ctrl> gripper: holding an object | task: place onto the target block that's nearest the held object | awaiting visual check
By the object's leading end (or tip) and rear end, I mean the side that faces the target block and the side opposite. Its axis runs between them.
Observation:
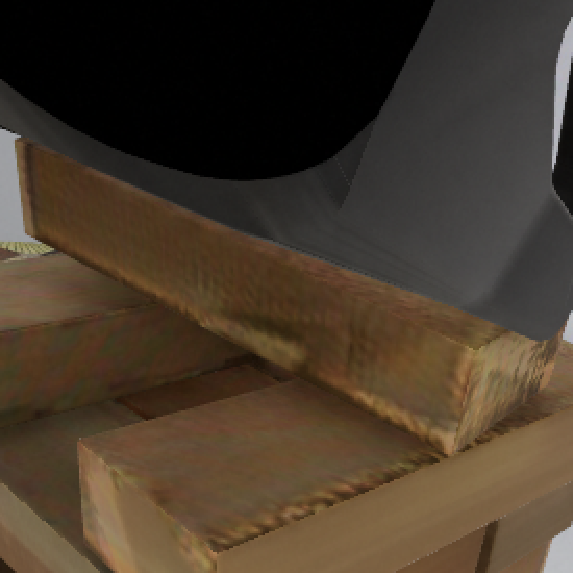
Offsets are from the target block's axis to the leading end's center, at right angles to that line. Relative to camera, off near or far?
Far
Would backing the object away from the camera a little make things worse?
Yes
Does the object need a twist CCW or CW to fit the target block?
It needs an 8° twist CW.
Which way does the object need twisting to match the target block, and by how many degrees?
Clockwise, 8°
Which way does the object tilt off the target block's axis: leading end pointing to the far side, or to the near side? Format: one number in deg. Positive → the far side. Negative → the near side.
5
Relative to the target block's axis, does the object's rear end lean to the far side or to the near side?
Near side
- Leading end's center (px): [270, 306]
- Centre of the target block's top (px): [252, 417]
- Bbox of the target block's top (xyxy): [123, 362, 381, 487]
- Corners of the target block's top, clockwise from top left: [123, 396], [252, 362], [381, 437], [252, 487]
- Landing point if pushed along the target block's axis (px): [261, 414]
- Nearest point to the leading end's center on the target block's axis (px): [260, 307]
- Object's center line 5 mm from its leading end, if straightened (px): [273, 267]
